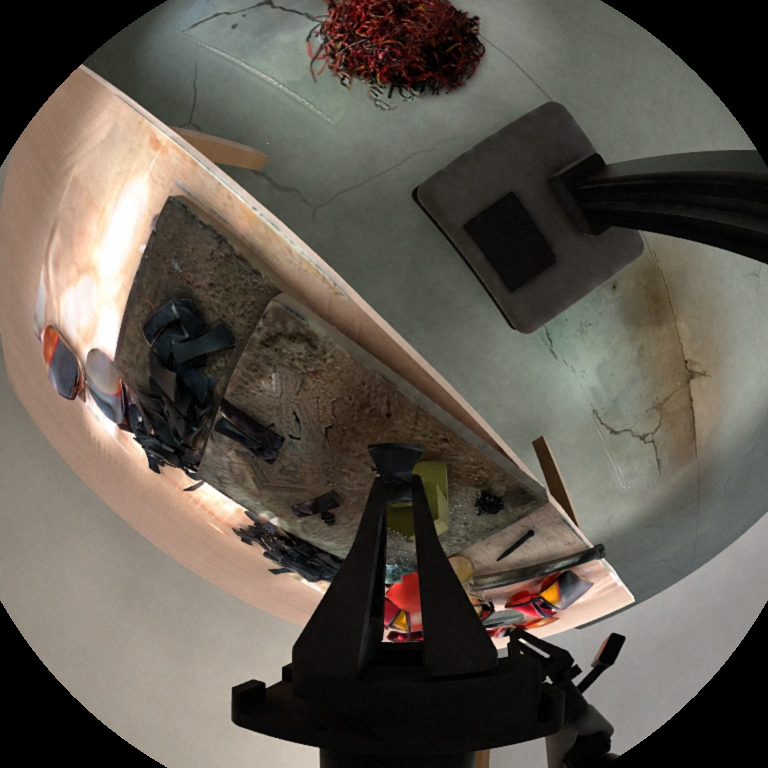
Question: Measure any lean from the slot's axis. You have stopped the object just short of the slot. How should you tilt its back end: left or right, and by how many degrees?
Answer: Left, 11.3°

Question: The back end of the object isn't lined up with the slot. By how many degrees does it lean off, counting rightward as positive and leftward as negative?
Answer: +11.3°

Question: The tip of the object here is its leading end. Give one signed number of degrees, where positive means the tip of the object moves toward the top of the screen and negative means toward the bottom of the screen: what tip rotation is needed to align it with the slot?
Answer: 4.9

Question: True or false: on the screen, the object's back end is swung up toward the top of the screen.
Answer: True
